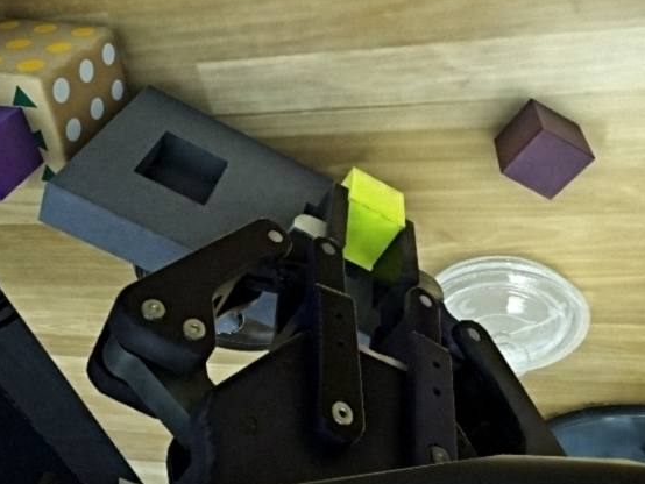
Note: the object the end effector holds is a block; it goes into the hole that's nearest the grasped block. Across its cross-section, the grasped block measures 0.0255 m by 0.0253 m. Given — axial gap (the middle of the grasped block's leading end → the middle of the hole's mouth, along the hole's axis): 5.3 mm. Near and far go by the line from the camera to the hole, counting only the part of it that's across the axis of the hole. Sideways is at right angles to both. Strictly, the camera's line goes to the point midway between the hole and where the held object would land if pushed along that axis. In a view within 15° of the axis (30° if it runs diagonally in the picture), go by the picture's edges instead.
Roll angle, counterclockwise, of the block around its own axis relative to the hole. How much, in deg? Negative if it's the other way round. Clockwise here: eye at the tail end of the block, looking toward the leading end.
-0.2
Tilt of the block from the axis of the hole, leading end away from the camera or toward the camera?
Toward
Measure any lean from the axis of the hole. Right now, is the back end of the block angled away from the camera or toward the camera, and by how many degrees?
Away from the camera, 8.5 degrees
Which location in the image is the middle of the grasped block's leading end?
(345, 239)
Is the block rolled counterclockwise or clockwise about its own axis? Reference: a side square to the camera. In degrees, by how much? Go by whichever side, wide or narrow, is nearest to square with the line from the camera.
Counterclockwise, 17.3 degrees
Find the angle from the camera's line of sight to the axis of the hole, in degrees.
48.3 degrees
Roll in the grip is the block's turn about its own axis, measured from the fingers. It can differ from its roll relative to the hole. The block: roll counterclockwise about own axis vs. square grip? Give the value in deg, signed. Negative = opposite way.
-1.8
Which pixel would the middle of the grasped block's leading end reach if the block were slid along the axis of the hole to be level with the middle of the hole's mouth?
(340, 247)
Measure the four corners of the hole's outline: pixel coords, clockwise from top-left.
(306, 201), (363, 230), (356, 280), (291, 248)
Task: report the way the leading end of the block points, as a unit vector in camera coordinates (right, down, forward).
[-0.49, 0.76, 0.43]
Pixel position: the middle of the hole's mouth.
(330, 239)
